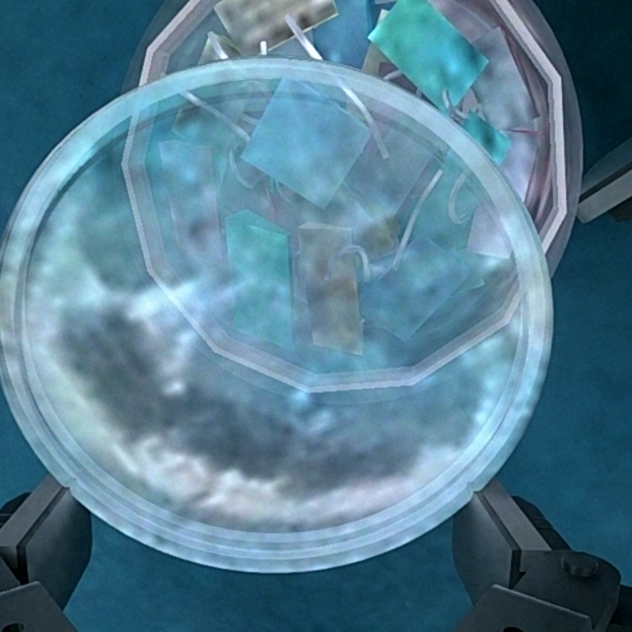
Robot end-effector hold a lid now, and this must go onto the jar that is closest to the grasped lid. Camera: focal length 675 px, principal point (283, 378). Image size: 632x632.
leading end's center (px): (272, 338)
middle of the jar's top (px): (329, 186)
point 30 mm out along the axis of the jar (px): (296, 204)
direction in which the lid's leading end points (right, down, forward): [0.01, -0.47, 0.88]
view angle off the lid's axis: 24°
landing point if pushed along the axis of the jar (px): (295, 311)
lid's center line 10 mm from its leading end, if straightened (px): (258, 354)

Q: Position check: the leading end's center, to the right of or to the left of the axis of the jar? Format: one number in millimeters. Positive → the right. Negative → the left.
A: -7.0

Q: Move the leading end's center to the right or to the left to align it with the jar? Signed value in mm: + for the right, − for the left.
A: 7.0

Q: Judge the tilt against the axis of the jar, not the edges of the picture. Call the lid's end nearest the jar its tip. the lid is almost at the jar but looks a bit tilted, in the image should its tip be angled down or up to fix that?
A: its tip should be angled down.

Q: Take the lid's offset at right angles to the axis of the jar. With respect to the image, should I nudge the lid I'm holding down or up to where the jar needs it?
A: up

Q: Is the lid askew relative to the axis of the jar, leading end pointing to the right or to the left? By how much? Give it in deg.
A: 14° left
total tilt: 15°
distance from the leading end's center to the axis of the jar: 28.2 mm
